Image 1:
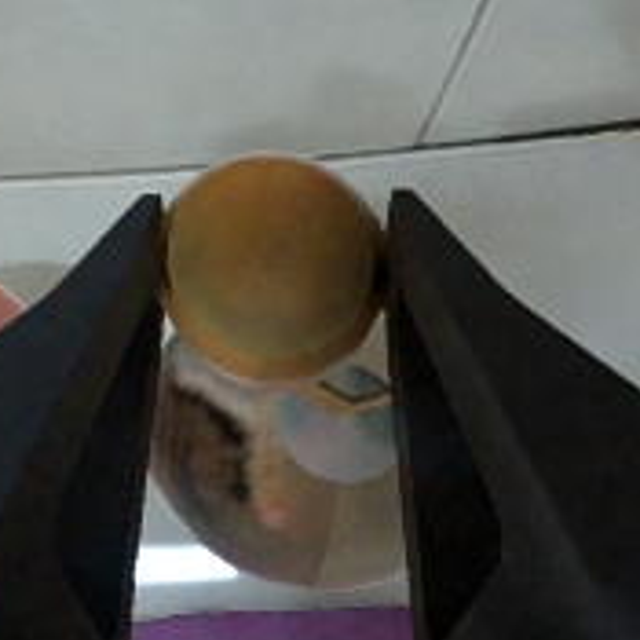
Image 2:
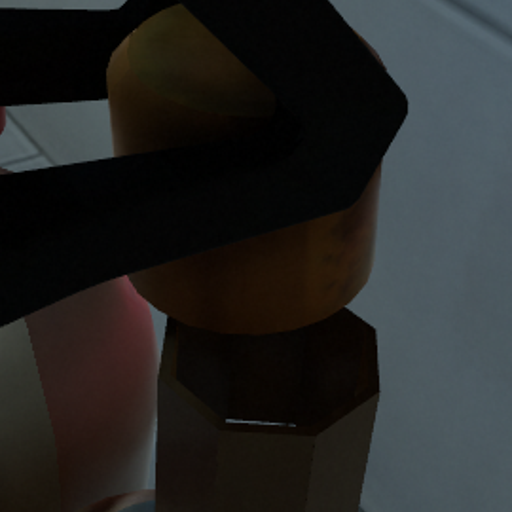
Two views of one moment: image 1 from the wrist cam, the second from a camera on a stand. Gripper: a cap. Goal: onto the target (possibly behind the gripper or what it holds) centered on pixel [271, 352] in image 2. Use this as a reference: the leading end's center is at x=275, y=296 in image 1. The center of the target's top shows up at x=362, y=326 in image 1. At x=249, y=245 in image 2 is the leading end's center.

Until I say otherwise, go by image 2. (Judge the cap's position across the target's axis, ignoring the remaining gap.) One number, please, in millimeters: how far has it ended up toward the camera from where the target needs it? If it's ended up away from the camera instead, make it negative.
-15.5 mm
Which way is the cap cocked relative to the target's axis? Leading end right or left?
right
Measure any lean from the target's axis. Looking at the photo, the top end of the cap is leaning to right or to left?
left
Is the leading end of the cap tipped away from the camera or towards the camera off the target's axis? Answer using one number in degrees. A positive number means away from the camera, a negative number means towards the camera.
1
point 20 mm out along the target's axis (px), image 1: x=380, y=300
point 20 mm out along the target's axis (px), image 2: x=284, y=223
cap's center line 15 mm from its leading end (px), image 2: x=251, y=151
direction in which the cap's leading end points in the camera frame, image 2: [-0.07, 0.80, 0.60]
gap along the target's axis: 4.1 mm
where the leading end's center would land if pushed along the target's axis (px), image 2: x=247, y=269
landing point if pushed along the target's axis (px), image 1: x=274, y=301
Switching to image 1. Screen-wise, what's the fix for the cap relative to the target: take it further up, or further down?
Take it further down on the screen.
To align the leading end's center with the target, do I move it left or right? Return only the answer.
right
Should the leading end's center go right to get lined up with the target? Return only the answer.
yes
